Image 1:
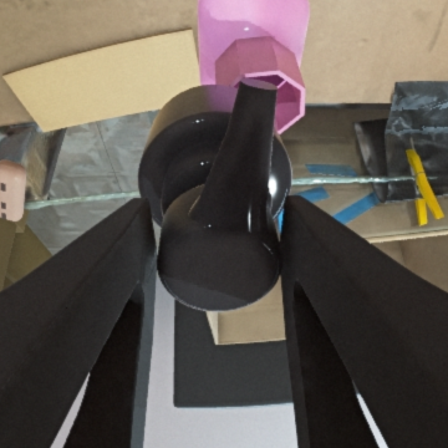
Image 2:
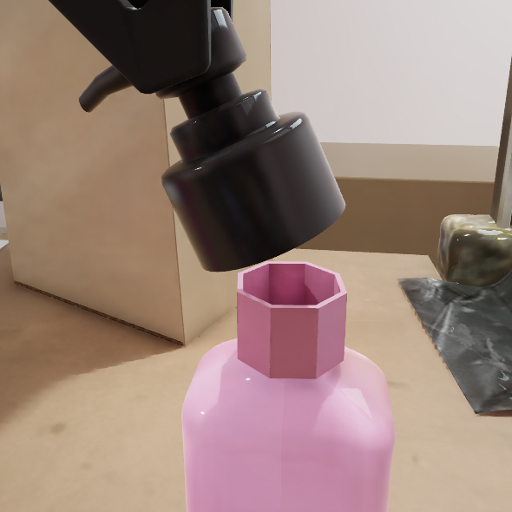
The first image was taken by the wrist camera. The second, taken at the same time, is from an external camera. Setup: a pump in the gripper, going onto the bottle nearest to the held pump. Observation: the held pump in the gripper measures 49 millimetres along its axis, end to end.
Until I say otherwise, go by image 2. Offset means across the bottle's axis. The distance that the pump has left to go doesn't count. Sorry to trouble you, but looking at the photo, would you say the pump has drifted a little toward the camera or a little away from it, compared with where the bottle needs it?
toward

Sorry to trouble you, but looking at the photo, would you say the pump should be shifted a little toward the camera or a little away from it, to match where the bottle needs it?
away

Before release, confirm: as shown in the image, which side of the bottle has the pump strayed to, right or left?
Left

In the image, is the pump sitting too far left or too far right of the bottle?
Left

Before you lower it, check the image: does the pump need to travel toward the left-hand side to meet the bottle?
No

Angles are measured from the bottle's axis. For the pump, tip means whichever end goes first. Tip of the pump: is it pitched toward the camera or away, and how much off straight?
Toward, 2°

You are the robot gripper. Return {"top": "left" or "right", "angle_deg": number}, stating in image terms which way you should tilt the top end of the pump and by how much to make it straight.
{"top": "right", "angle_deg": 24}

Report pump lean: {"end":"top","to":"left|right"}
{"end":"top","to":"left"}
